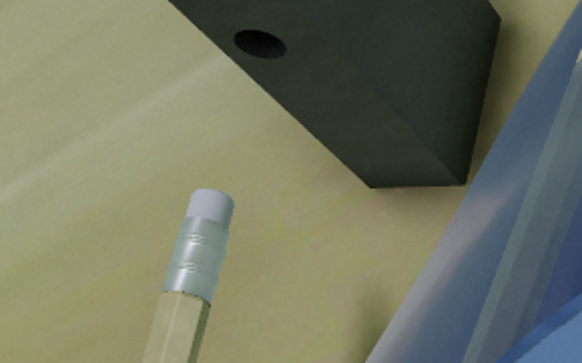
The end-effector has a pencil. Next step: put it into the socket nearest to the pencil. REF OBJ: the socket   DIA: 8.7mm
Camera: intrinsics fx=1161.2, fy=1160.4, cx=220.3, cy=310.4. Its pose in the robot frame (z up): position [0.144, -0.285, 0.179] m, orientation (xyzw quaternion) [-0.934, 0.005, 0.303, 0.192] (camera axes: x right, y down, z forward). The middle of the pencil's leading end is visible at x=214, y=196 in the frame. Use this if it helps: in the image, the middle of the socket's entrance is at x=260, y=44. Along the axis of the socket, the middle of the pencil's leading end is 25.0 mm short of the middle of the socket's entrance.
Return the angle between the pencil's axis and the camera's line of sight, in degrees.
66 deg
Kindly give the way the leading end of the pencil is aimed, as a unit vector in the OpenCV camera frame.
[0.24, -0.92, 0.32]
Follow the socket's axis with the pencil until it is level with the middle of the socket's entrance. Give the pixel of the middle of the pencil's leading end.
x=252, y=57
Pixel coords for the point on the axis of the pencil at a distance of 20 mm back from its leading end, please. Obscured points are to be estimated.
x=182, y=313
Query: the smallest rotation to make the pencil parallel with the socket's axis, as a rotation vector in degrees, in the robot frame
[3, 0, -3]
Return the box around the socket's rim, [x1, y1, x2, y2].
[233, 29, 286, 59]
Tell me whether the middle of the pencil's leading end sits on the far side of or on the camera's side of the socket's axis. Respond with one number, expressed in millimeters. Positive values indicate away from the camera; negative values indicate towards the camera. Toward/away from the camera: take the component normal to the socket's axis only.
5.1
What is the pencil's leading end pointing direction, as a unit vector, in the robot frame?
[0.13, 0.99, -0.05]
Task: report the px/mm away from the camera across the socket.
3.0
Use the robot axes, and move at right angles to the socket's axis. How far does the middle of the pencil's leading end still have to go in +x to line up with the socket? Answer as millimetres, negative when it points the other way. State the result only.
3.8
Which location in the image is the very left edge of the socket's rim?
x=233, y=37
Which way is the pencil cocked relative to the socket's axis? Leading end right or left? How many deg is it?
0 deg
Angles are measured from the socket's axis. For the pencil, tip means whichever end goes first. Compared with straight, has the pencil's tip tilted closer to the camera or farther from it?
Farther from the camera.
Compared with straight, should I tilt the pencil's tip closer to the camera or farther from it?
Closer to the camera.
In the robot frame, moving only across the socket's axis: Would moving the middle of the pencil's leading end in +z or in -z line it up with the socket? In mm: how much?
+z, 3.3 mm
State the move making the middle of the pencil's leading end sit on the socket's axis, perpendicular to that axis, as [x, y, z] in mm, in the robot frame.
[3.8, -0.7, 3.3]
